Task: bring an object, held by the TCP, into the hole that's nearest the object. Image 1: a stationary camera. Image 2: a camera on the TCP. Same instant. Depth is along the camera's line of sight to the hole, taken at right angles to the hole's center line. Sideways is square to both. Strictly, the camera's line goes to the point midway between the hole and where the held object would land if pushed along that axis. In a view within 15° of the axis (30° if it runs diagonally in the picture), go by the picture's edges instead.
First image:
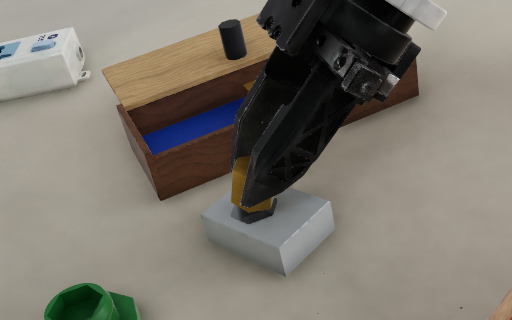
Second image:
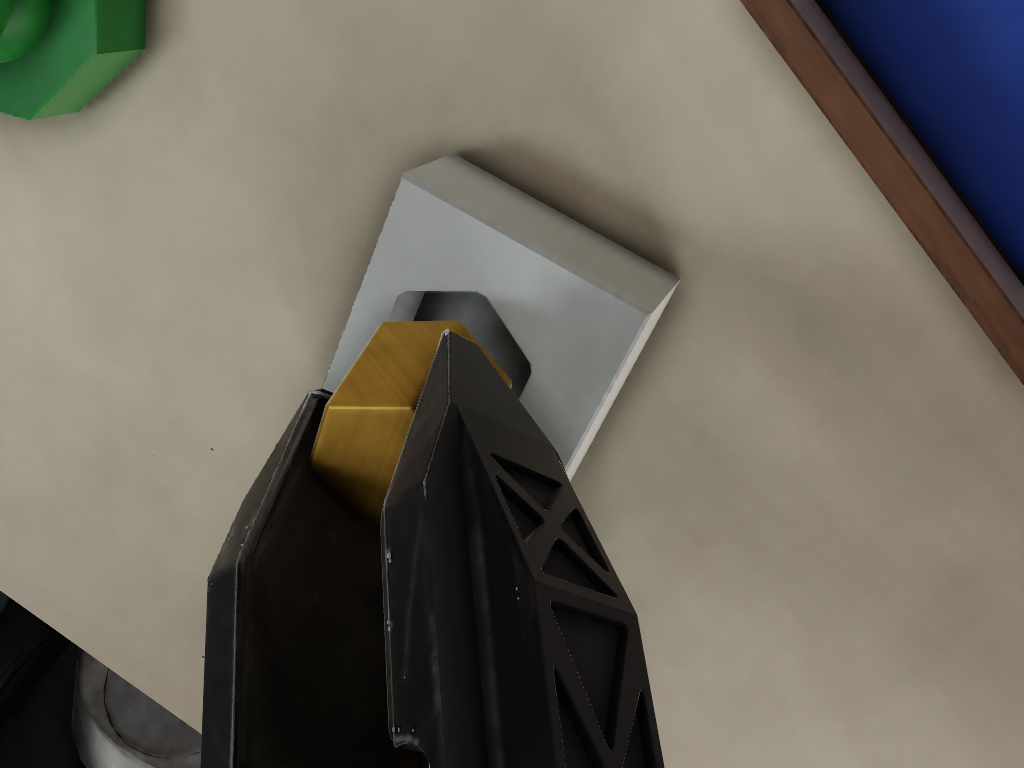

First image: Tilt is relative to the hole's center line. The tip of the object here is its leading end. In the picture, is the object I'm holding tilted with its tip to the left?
Yes
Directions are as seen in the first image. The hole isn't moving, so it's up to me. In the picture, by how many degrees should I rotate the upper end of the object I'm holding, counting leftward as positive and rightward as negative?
15°
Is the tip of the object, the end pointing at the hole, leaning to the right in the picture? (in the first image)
No
